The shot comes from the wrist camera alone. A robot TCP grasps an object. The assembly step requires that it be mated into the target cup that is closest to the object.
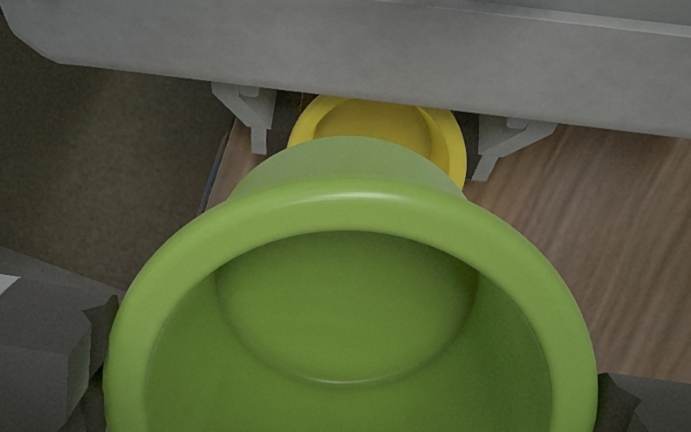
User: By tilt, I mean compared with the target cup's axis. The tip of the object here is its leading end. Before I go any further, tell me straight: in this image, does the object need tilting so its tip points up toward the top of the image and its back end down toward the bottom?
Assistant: No

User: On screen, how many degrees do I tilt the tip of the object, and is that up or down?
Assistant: 5.2°, down

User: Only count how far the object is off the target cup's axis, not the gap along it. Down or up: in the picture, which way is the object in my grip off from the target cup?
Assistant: up

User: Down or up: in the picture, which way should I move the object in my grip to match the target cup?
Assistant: down

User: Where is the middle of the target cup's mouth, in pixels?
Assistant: (375, 169)

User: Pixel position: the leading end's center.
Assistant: (345, 269)

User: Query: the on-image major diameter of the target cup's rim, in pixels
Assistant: 149 px

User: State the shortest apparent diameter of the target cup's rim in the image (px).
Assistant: 143 px

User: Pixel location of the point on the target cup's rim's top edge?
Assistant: (378, 93)

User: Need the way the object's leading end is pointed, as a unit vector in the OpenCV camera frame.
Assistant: [0.07, -0.43, 0.90]

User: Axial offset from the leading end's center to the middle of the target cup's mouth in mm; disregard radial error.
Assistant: Unclear when looking along the axis: probably 115 to 140 mm. A side view would settle it.

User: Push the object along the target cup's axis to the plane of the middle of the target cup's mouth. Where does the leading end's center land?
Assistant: (344, 125)
